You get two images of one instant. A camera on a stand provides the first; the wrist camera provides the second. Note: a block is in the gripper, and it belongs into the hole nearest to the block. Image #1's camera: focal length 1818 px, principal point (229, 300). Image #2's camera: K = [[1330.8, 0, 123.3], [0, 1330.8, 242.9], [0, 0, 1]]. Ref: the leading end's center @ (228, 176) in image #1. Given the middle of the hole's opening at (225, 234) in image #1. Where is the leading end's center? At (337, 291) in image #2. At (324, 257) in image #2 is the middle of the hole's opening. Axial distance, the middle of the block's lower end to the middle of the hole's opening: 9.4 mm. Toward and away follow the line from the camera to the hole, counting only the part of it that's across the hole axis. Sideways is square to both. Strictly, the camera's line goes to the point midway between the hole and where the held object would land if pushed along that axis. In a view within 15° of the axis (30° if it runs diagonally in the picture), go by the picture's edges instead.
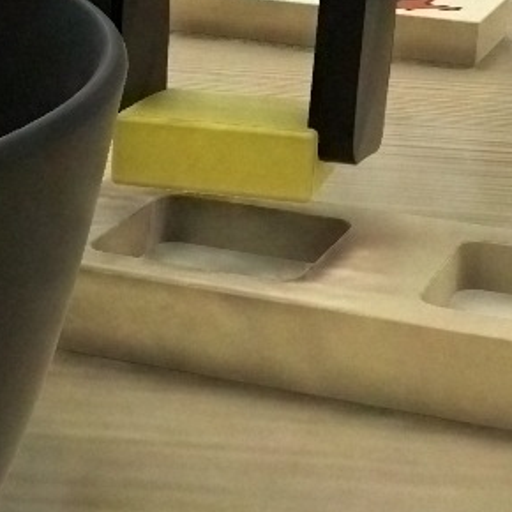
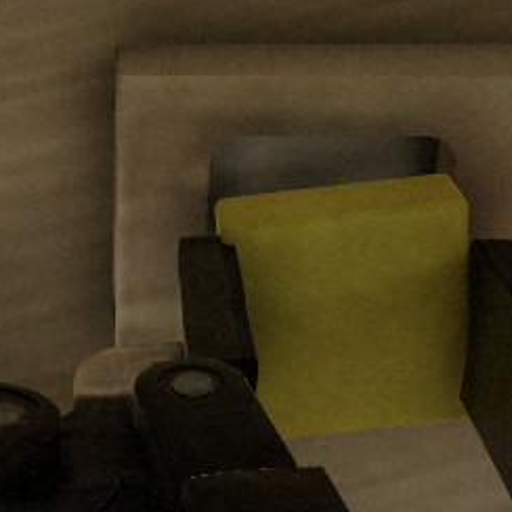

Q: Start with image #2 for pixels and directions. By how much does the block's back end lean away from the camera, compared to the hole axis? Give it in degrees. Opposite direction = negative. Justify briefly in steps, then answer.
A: If it were straight, the block would be seen about 31° from end-on
It's seen about 27° from end-on
Its back end leans 31 - 27 = 4° toward the camera, so its leading end points away from the camera
So: -4
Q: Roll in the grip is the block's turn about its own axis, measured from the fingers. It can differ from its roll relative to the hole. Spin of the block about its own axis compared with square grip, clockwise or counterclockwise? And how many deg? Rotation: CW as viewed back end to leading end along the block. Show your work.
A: Across its leading end, its midline runs from (223, 304) to (451, 278)
Square in the fingers, that would run from (223, 291) to (450, 291)
So it's rolled about 7° counterclockwise
So: counterclockwise, 7°
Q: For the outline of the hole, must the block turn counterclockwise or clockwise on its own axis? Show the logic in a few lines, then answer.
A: Across its leading end, its midline runs from (223, 304) to (451, 278)
Matched to the hole, that would run from (223, 291) to (450, 292)
So it's rolled about 7° counterclockwise
So: clockwise
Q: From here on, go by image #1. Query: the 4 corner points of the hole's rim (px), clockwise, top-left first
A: (81, 248), (166, 191), (357, 221), (293, 283)
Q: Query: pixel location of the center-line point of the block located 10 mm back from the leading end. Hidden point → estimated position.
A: (232, 113)
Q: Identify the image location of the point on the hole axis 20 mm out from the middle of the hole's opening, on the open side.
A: (232, 109)
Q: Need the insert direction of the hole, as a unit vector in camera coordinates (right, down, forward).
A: [-0.06, 0.94, 0.32]
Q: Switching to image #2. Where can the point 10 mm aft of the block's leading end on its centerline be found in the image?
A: (350, 325)
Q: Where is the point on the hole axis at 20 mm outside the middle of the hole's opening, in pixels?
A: (351, 330)
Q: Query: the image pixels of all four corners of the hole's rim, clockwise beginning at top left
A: (210, 136), (460, 136), (428, 367), (199, 368)
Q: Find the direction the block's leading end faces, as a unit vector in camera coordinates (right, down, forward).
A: [-0.02, -0.39, 0.92]
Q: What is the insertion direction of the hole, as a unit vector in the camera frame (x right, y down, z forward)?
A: [-0.03, -0.45, 0.89]
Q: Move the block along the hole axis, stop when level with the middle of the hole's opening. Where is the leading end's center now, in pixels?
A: (325, 259)
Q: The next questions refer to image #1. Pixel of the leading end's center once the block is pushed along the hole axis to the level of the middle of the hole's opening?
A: (225, 234)
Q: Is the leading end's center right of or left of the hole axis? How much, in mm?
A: 0.0 mm
